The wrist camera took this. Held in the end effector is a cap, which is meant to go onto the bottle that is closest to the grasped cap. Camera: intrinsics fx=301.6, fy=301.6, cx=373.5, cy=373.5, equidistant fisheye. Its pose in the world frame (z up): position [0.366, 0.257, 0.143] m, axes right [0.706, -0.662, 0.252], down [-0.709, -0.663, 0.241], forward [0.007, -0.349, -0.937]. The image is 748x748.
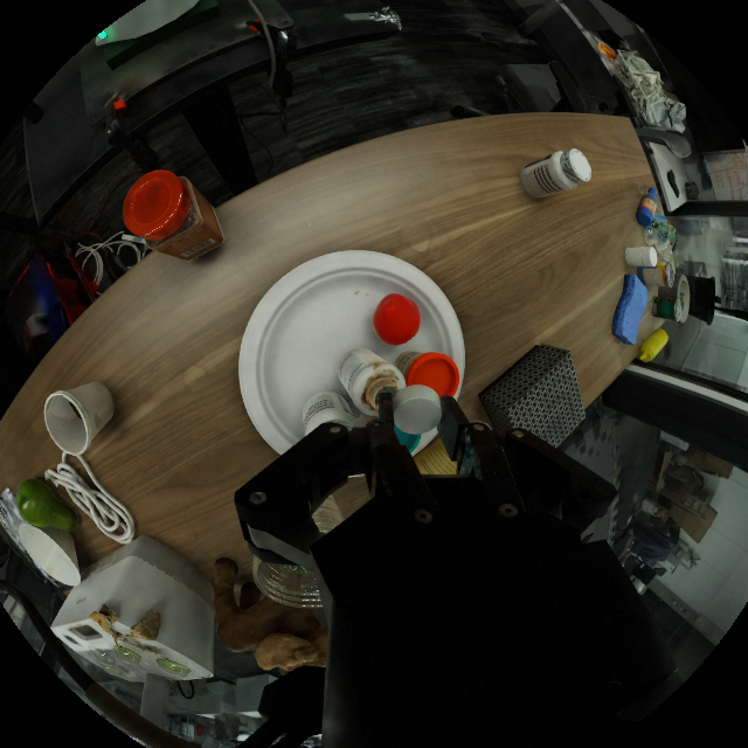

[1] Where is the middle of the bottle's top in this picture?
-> x=388, y=399
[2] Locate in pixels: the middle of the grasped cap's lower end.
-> x=415, y=404
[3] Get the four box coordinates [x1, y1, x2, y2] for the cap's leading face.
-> [391, 384, 439, 422]
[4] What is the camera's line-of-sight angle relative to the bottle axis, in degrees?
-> 25.9°
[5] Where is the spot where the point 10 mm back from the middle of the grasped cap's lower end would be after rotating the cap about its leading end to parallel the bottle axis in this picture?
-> x=422, y=410
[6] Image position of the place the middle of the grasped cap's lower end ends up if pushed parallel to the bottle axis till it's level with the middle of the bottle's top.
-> x=394, y=385
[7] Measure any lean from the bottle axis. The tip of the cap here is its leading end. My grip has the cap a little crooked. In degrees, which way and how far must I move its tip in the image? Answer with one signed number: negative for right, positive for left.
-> 15.1°
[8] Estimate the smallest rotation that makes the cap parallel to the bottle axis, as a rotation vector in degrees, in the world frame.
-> [-3, 24, 0]
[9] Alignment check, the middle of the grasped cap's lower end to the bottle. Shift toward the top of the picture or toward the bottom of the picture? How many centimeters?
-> Down, 1.0 cm
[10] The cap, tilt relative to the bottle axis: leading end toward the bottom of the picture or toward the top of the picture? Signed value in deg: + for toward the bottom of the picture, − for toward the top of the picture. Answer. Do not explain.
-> -18.3
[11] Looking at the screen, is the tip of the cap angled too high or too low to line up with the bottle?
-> Too high
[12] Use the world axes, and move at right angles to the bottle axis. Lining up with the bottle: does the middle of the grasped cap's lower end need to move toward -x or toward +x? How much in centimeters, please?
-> -x, 1.0 cm
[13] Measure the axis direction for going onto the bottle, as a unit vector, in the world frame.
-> [0.00, 0.00, -1.00]
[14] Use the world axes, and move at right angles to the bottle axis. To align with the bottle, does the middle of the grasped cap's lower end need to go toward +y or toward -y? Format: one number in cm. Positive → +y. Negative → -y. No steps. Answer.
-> -0.4
